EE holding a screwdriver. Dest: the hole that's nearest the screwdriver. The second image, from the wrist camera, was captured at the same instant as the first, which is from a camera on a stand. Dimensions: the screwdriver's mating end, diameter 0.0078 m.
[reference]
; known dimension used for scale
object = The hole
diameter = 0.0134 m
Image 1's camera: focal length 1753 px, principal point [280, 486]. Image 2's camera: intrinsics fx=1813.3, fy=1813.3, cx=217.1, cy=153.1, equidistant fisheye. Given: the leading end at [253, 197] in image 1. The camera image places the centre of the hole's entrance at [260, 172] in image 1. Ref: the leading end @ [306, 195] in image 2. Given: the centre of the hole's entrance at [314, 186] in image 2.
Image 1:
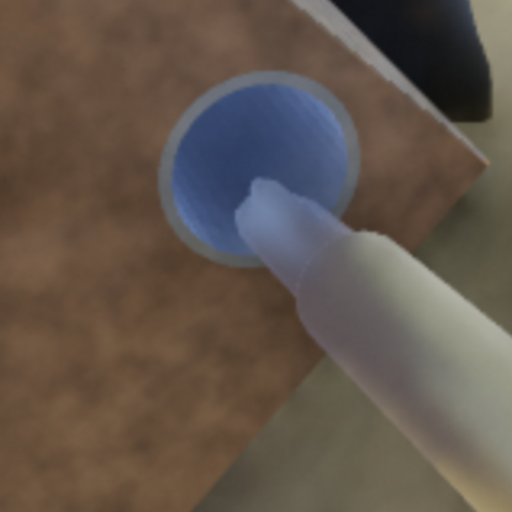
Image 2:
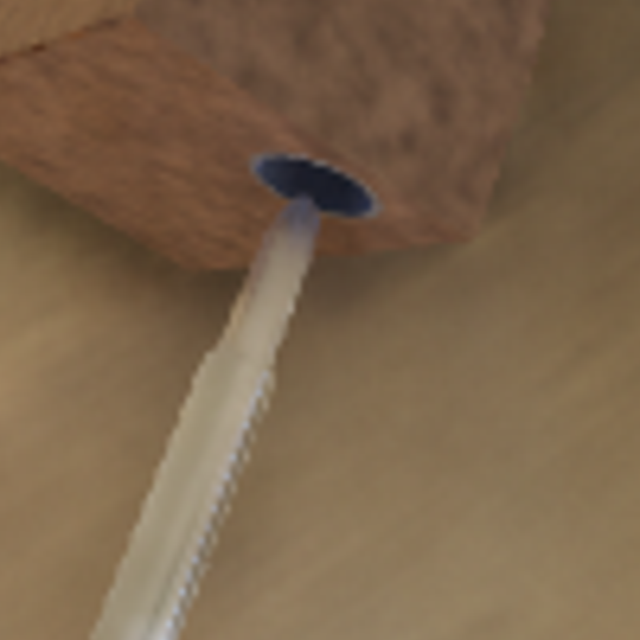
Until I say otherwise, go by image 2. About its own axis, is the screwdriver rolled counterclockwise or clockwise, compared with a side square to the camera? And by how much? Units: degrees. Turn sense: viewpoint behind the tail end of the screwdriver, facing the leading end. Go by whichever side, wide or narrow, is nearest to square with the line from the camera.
Can't tell exactly from this view: probably between 43° clockwise and 1° clockwise. A closer look or another angle would help.
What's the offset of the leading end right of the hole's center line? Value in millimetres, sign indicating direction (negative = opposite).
-0.5
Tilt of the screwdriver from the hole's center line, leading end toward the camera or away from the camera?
away
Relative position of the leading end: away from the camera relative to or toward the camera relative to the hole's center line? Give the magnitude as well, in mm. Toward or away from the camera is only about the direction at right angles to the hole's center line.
1.7 mm away
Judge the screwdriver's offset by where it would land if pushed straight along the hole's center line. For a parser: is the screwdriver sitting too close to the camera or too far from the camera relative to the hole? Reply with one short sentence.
It is too far from the camera.
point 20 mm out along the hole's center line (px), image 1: [348, 294]
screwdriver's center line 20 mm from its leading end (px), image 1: [345, 281]
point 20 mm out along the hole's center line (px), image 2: [252, 354]
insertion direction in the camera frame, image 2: [0.34, -0.87, 0.35]
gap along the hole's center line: 0.7 mm
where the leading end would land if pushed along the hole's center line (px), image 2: [308, 190]
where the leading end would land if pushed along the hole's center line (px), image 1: [251, 193]
